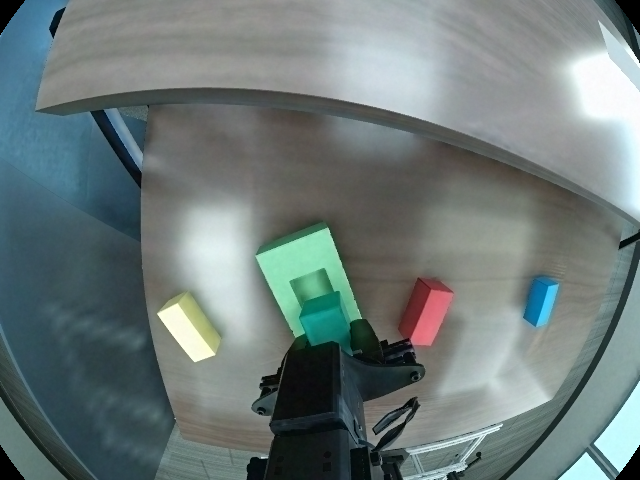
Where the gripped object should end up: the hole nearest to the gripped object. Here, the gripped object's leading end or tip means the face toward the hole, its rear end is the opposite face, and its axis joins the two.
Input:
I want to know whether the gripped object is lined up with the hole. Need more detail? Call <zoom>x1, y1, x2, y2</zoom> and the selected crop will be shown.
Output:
<zoom>220, 240, 400, 420</zoom>
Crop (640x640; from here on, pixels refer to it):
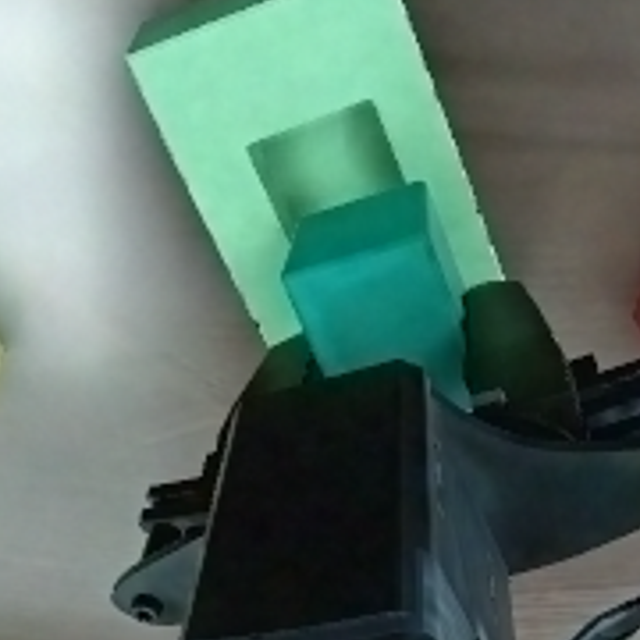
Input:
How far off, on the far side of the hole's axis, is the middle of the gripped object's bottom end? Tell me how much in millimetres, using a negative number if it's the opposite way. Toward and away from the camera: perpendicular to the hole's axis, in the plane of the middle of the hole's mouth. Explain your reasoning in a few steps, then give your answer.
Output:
Leading end at (406, 315), hole at (356, 236)
Gap along the axis ≈ 16.6 mm
Pushed straight in, it lands at (396, 277)
Its miss has a component of 49.0 px away from the camera
Scale that way ≈ 3.64 px/mm
Offset = 49.0 / 3.64 = 13.5 mm
Final answer: 13.5
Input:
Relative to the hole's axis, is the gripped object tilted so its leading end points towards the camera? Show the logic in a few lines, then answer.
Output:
If it were straight, the gripped object would be seen about 34° from end-on
It's seen about 29° from end-on
Its rear end leans 34 - 29 = 5° towards the camera, so its leading end points away from the camera
Final answer: no
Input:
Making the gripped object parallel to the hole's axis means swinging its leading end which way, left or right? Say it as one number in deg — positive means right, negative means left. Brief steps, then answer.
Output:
Leading end at (406, 315)
10 mm back along its center line: (406, 337)
If it were straight, that would be at (412, 340)
The difference has a component of 6.1 px left
At about 4.72 px/mm, that's 6.1 / 4.72 = 1.3 mm
Its rear end leans asin(1.3 / 10) = 7° that way, so its leading end points right
Final answer: -7
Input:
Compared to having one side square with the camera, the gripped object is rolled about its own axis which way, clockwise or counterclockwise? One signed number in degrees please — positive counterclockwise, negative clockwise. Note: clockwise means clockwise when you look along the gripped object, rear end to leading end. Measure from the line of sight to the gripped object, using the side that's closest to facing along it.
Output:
20
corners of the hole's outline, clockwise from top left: (244, 145), (372, 97), (458, 314), (343, 355)
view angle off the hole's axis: 29°
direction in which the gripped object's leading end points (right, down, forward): [0.06, -0.17, 0.98]
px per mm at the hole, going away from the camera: 3.8
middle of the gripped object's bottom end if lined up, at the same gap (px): (363, 272)
